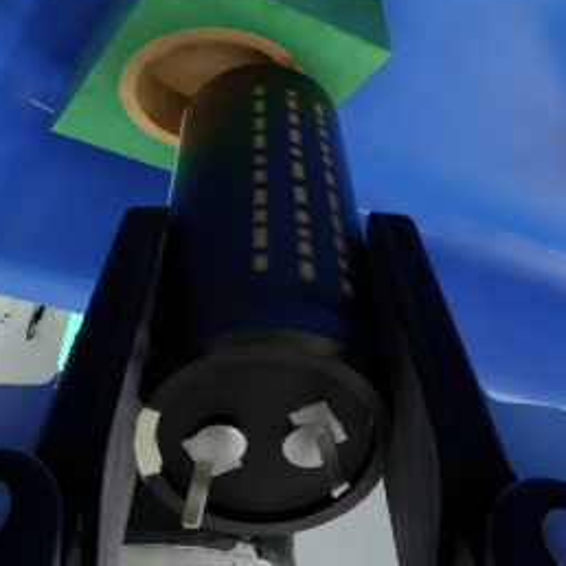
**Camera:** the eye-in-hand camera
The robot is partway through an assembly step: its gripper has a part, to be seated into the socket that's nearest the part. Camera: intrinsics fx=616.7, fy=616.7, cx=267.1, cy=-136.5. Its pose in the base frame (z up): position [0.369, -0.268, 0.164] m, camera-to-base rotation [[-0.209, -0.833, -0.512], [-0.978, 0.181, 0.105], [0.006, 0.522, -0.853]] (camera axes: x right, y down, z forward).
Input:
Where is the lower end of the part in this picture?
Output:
[261, 131]
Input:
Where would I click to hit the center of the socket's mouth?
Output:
[214, 95]
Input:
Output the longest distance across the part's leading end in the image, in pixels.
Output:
158 px
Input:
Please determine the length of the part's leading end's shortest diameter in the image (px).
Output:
136 px
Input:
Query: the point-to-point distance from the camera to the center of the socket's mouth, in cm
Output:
13.2 cm
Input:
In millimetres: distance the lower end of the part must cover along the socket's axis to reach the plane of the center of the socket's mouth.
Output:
6.7 mm
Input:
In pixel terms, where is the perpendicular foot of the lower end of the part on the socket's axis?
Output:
[212, 124]
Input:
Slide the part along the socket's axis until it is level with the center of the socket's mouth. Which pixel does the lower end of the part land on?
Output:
[261, 101]
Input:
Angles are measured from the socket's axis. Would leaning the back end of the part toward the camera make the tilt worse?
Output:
Yes
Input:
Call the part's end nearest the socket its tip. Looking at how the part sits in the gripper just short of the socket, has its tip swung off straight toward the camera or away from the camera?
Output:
Its tip has swung 17° away from the camera.
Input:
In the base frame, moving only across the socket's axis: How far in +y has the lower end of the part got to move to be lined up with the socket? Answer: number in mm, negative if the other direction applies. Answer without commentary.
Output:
8.7
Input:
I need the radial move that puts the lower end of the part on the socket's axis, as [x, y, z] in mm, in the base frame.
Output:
[3.9, 8.7, 0.0]
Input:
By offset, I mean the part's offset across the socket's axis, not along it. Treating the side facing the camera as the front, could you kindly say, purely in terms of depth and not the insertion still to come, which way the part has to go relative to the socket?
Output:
Toward the front
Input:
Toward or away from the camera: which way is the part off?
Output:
Away from the camera
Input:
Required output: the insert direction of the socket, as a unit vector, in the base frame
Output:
[0.00, 0.00, -1.00]
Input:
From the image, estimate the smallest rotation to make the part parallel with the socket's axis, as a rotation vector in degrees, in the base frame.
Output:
[-4, -17, 0]
